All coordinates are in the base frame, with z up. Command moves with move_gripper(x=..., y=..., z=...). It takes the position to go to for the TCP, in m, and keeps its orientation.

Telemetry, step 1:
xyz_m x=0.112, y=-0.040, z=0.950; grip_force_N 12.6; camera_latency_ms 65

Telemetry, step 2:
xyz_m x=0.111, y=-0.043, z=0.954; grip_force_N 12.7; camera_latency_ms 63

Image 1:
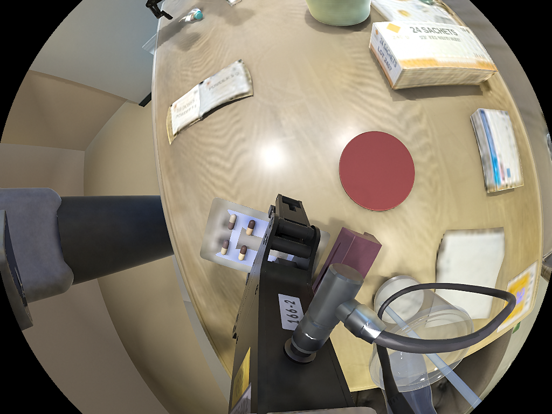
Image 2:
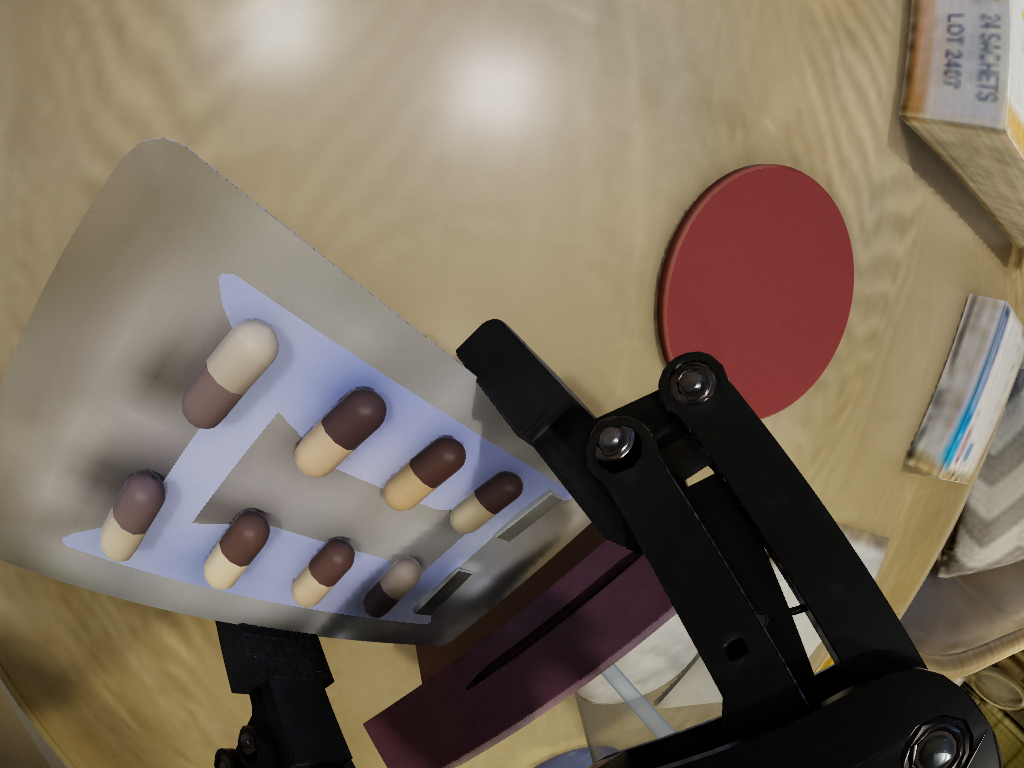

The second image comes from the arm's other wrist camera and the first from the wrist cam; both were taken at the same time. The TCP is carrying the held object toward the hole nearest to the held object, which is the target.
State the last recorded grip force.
12.7 N
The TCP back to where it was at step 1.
move_gripper(x=0.112, y=-0.040, z=0.950)
